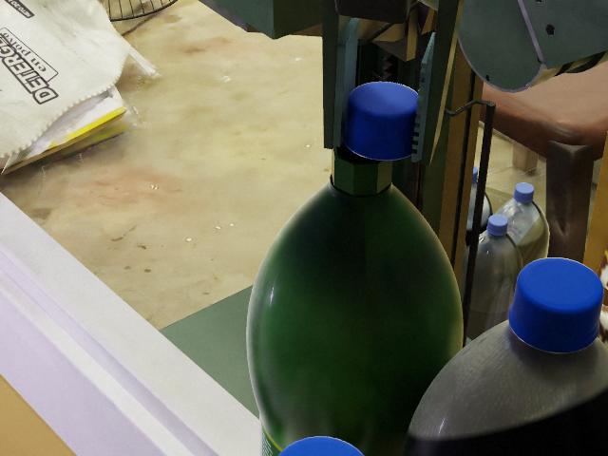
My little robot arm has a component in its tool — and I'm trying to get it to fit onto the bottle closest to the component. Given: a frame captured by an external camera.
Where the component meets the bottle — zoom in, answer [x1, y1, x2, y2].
[320, 40, 490, 210]
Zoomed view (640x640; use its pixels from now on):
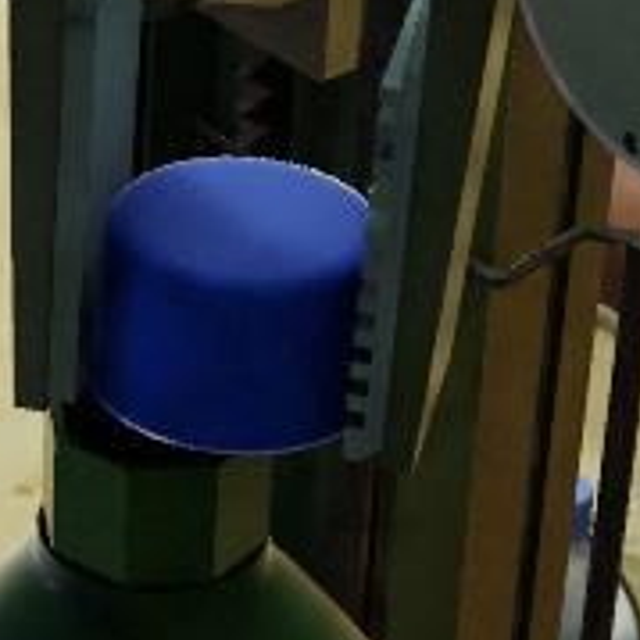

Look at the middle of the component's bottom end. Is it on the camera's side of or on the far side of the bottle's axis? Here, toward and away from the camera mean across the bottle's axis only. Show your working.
Bottom at (233, 372), bottle at (159, 405)
Gap along the axis ≈ 5.9 mm
Pushed straight on, it lands at (231, 418)
Its miss has a component of 9.5 px towards the camera
Scale that way ≈ 5.23 px/mm
Offset = 9.5 / 5.23 = 1.8 mm
So: camera's side

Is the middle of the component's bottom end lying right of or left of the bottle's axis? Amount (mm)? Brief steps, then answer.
Bottom at (233, 372), bottle at (159, 405)
Gap along the axis ≈ 5.9 mm
Pushed straight on, it lands at (231, 418)
Its miss has a component of 72.6 px right
Scale that way ≈ 9.38 px/mm
Offset = 72.6 / 9.38 = 7.7 mm
So: right, 7.7 mm

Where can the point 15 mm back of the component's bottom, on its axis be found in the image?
(243, 249)

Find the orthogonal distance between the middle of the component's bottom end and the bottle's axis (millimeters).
8.0 mm
